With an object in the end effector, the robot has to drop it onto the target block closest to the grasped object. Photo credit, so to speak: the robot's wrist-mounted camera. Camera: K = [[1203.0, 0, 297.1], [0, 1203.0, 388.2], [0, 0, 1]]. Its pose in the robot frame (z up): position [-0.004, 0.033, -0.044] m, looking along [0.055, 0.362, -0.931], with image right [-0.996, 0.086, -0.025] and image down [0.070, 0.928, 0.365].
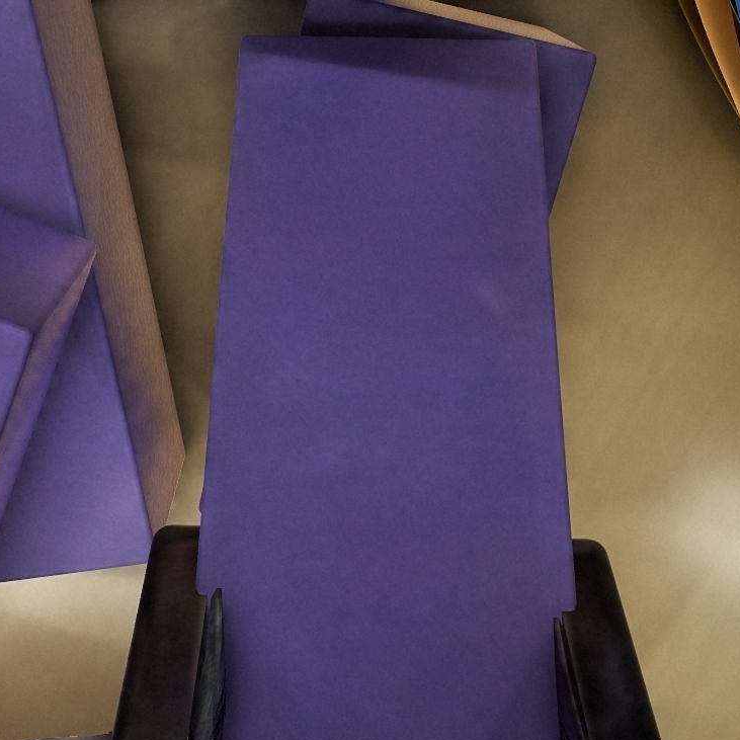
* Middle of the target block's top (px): [383, 302]
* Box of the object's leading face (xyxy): [235, 33, 535, 596]
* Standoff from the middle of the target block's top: 5.9 mm
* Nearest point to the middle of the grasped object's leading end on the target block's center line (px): [385, 316]
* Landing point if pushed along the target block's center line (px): [373, 319]
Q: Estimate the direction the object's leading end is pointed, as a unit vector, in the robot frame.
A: [0.00, 0.08, -1.00]
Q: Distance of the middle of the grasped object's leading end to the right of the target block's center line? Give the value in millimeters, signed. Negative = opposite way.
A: -1.6
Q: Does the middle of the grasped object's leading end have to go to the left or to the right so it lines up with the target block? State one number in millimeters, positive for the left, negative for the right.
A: -1.6
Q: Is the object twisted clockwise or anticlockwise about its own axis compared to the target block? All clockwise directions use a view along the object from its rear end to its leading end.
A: Anticlockwise
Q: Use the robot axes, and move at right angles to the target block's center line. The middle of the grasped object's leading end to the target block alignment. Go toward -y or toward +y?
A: -y
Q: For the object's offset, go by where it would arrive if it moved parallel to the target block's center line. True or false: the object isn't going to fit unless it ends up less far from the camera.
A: True
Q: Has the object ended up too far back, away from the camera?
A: Yes
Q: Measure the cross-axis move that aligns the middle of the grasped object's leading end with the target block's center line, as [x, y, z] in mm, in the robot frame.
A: [-1.5, -2.3, 0.0]
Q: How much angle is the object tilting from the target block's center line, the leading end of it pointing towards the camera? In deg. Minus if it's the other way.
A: -5
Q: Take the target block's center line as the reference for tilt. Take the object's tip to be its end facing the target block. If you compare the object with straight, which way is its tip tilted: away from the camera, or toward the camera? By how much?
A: Away from the camera, 5 degrees
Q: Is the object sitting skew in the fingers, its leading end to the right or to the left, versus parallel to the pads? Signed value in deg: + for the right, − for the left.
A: 0
